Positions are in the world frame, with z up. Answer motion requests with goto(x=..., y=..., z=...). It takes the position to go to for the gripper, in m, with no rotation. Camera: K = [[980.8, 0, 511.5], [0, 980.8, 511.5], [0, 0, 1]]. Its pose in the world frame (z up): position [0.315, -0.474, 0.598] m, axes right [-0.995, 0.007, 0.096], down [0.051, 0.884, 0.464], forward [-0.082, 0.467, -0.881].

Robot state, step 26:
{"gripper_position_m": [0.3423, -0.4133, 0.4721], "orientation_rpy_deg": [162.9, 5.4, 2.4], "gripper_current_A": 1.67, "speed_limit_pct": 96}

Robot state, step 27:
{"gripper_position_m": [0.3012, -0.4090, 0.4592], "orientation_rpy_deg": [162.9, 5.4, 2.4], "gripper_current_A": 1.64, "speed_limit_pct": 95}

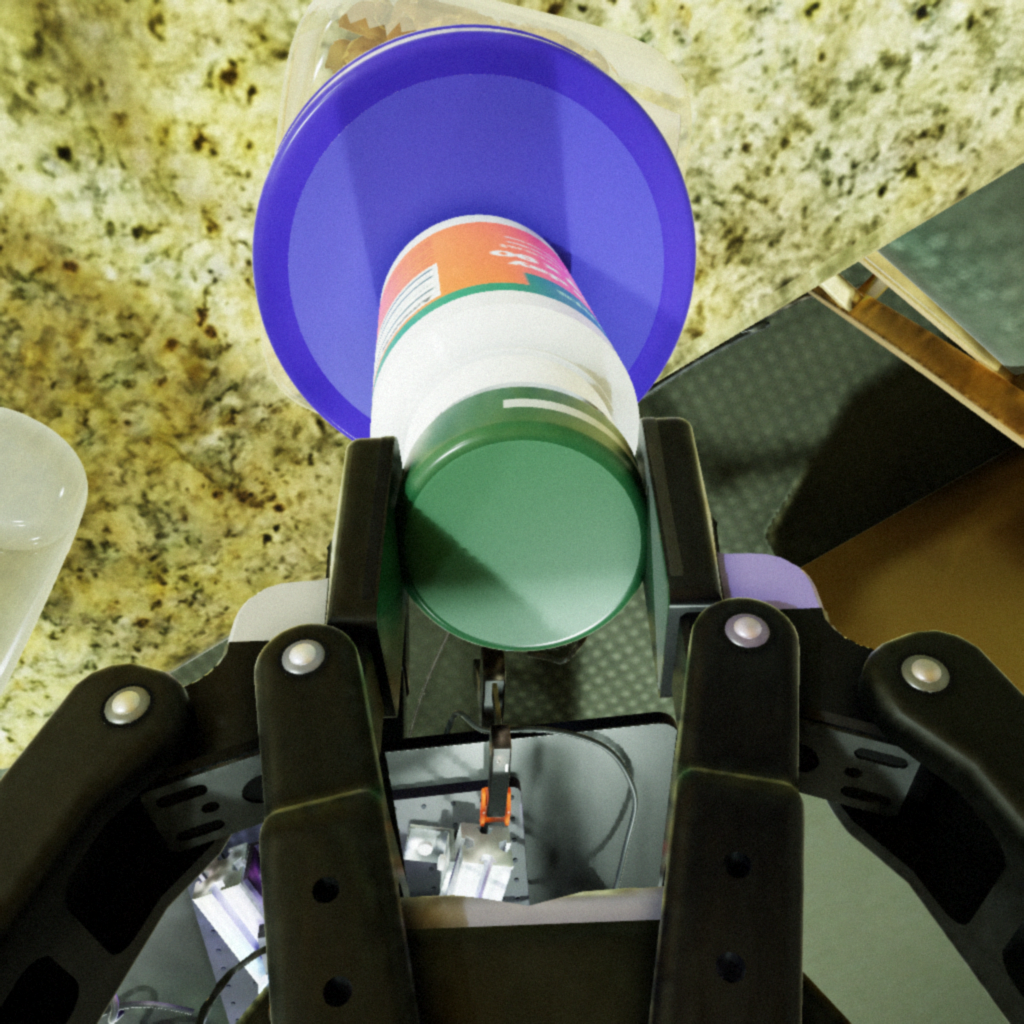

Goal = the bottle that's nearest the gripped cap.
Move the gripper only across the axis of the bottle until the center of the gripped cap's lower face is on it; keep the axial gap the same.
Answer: goto(x=0.3007, y=-0.4072, z=0.4592)
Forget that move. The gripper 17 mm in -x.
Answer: goto(x=0.2842, y=-0.4090, z=0.4592)
